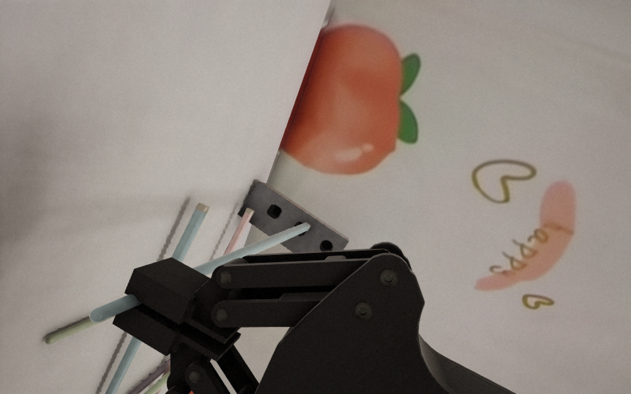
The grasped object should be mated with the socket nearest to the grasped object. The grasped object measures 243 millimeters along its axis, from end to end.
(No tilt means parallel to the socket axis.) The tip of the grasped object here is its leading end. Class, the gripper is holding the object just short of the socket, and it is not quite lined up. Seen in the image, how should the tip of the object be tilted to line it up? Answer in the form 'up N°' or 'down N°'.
down 2°
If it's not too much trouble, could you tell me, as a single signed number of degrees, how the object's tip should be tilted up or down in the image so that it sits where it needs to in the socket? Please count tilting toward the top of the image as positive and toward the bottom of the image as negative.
-2°
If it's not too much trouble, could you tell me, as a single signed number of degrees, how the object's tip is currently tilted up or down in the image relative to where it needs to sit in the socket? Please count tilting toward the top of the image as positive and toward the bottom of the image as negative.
+2°
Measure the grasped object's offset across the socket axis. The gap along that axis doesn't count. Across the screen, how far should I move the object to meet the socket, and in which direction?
7.2 mm to the left
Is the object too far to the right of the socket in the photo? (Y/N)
Y
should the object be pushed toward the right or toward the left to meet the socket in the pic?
toward the left
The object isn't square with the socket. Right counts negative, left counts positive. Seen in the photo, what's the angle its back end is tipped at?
6°
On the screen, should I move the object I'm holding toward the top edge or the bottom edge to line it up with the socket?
bottom
